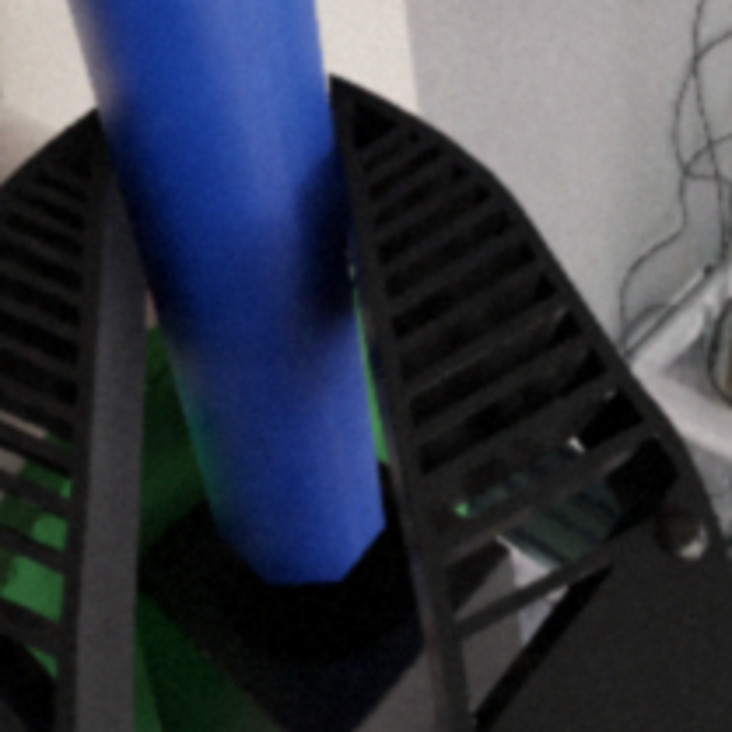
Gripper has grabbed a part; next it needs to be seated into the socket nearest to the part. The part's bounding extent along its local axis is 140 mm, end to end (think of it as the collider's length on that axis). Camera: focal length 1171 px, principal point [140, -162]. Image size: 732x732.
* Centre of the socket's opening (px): [311, 559]
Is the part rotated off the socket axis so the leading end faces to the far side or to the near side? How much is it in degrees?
15 deg to the far side
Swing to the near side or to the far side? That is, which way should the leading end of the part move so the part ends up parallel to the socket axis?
Near side
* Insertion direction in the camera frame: [0.18, 0.93, 0.31]
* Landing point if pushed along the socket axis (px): [307, 544]
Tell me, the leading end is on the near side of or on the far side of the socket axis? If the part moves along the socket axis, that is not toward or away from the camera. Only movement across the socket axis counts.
Far side
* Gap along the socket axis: 7.9 mm
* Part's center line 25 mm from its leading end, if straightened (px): [273, 355]
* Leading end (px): [299, 501]
